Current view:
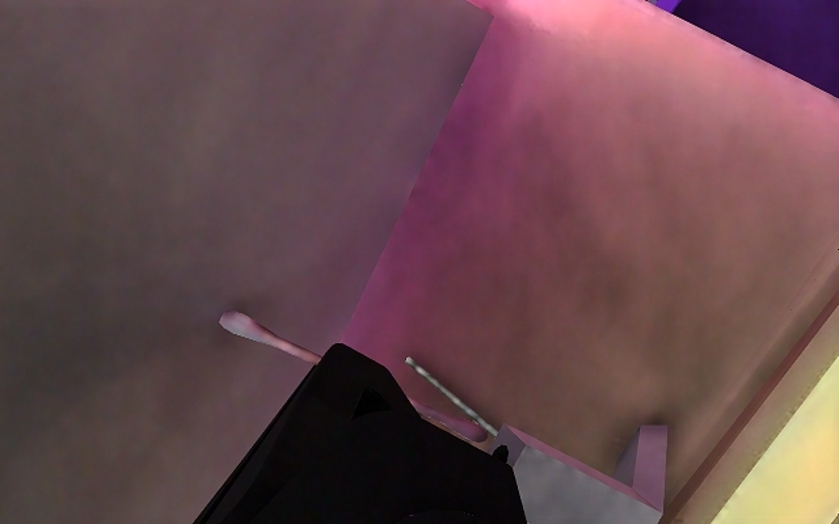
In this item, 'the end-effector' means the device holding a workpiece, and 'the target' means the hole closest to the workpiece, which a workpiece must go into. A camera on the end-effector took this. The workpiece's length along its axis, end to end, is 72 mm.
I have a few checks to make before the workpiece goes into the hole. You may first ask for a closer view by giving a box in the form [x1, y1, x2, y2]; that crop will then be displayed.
[350, 344, 530, 524]
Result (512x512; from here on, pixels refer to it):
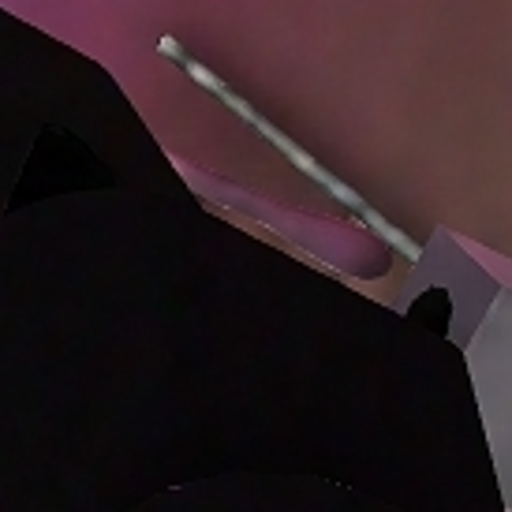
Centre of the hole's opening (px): [422, 330]
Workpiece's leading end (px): [387, 266]
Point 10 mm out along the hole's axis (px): [321, 280]
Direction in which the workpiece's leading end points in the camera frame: [0.76, 0.44, 0.48]
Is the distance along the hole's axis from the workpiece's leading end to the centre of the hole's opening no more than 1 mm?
Yes
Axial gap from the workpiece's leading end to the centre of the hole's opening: 0 mm
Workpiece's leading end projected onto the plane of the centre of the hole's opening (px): [392, 268]
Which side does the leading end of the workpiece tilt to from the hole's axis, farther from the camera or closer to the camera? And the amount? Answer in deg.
11 deg farther
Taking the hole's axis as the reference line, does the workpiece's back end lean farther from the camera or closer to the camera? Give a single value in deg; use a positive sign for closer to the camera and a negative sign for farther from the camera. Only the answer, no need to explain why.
11
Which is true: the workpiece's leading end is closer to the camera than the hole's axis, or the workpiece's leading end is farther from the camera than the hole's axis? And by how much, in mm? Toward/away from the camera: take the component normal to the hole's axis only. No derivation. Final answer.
9 mm farther
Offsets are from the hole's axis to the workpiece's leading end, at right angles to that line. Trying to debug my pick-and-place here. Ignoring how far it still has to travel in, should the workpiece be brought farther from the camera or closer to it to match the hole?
Closer
